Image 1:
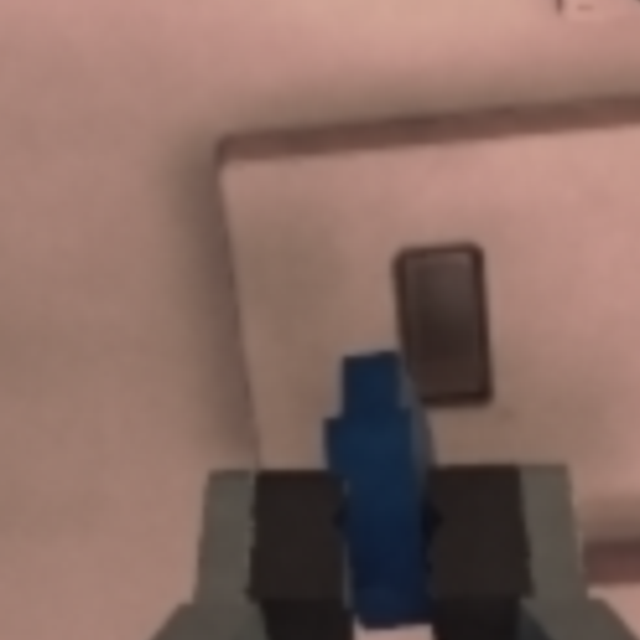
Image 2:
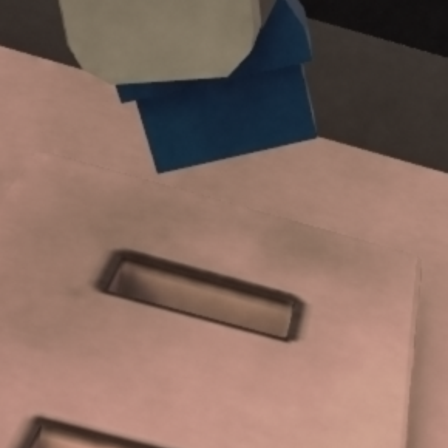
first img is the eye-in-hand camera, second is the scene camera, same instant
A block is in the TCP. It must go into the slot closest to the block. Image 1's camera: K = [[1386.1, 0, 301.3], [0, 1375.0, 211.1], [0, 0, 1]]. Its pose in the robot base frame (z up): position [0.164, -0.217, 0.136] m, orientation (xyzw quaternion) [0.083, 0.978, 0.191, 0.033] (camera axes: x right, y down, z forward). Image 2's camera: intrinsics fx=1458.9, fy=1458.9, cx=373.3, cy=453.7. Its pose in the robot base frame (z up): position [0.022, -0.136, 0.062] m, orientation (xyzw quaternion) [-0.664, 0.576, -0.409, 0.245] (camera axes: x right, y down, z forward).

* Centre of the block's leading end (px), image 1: (388, 396)
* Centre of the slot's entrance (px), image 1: (444, 328)
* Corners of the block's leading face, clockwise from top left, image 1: (340, 357), (397, 348), (433, 432), (381, 440)
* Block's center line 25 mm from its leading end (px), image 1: (394, 601)
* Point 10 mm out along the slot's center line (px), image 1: (450, 367)
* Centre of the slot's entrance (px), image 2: (203, 295)
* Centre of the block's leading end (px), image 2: (237, 147)
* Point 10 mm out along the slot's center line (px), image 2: (221, 215)
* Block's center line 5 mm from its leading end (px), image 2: (226, 103)
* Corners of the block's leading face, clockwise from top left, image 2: (159, 156), (314, 120), (318, 138), (157, 174)
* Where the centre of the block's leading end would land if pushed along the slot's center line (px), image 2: (210, 265)
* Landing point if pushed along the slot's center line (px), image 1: (385, 336)
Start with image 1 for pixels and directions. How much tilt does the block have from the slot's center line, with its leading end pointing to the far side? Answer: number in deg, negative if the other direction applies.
-27
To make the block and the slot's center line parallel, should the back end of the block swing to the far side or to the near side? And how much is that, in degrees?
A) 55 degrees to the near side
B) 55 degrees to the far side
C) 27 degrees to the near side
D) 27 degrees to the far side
C
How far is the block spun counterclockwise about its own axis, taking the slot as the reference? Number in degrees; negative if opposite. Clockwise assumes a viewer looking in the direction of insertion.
10
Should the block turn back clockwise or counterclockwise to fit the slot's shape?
clockwise
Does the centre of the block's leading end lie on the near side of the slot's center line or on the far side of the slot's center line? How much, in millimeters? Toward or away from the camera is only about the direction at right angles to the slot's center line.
Far side, 0.3 mm
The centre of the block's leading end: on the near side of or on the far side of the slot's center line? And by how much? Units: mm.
Far side, 0.3 mm
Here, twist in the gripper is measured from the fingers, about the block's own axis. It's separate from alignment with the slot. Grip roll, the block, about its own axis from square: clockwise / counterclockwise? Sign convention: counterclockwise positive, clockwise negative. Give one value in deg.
12
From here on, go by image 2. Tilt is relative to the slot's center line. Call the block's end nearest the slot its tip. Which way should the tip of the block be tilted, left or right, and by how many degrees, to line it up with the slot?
Left, 26 degrees
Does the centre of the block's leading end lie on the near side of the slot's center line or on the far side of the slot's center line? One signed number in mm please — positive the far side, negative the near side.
7.3
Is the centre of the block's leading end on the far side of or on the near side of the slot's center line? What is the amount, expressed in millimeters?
Far side, 7.3 mm
